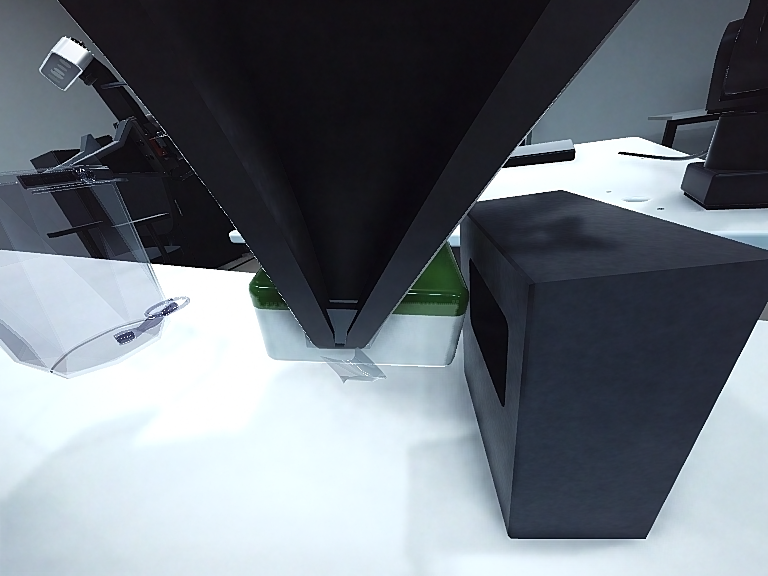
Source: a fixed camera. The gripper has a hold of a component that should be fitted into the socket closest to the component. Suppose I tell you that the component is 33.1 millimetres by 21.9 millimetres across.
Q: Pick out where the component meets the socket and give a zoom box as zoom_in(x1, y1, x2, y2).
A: zoom_in(280, 180, 610, 510)
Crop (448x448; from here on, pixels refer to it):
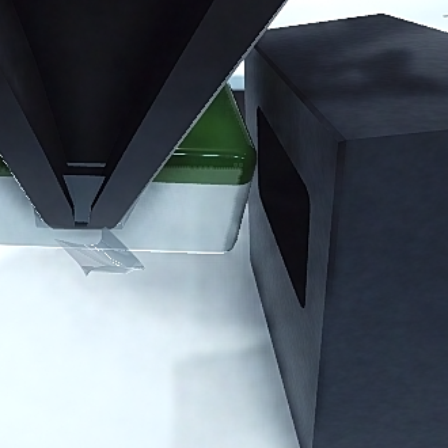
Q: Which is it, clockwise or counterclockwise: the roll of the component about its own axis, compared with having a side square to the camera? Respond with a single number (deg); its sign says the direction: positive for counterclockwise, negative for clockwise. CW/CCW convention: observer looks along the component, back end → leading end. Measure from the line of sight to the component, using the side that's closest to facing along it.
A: -35
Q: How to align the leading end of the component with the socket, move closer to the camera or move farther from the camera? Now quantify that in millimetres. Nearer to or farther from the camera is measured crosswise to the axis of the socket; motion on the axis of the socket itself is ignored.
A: Closer, 1 mm
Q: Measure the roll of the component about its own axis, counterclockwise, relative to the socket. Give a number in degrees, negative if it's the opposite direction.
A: -8
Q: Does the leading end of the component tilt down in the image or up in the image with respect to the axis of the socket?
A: Down
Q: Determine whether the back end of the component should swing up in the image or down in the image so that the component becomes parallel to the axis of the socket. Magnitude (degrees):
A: Down, 8°
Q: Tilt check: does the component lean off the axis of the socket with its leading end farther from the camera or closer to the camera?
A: Farther
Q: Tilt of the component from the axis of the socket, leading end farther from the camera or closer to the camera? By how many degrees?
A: Farther, 8°
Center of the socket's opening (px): (277, 194)
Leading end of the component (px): (231, 152)
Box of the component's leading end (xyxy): [212, 65, 264, 257]
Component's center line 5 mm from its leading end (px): (204, 151)
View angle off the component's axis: 77°
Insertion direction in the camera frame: [0.99, -0.11, -0.12]
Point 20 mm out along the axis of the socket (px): (167, 203)
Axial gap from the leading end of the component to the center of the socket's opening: 7 mm
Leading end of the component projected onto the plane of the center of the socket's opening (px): (270, 148)
